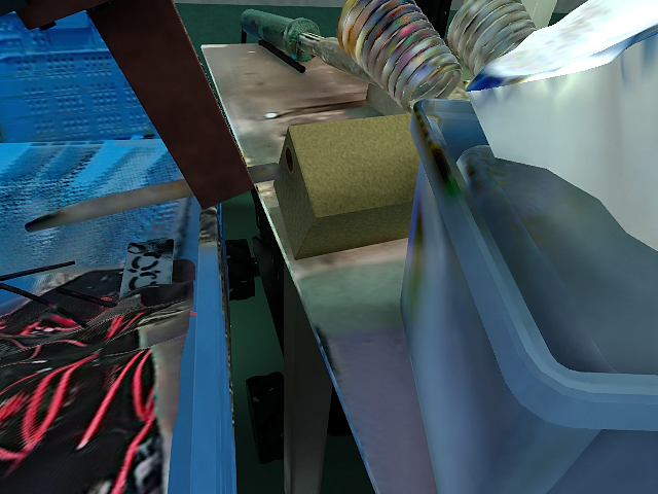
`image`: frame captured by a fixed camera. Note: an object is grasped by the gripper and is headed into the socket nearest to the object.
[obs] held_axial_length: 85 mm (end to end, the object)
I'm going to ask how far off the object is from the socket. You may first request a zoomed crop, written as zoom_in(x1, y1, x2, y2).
zoom_in(220, 120, 330, 230)
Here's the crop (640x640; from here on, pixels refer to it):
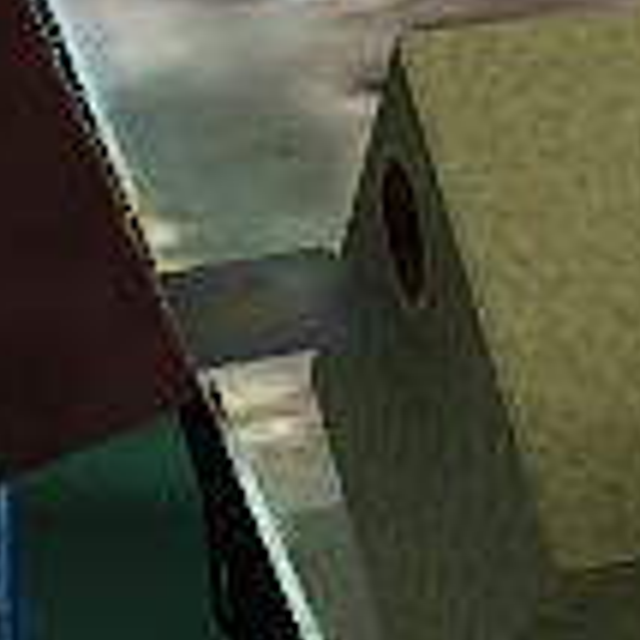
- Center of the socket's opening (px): [403, 229]
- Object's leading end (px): [351, 290]
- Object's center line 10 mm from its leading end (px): [197, 323]
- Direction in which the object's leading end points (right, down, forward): [0.94, -0.24, 0.25]
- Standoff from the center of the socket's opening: 3.4 mm
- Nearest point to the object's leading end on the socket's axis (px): [350, 236]
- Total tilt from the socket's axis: 5.0°
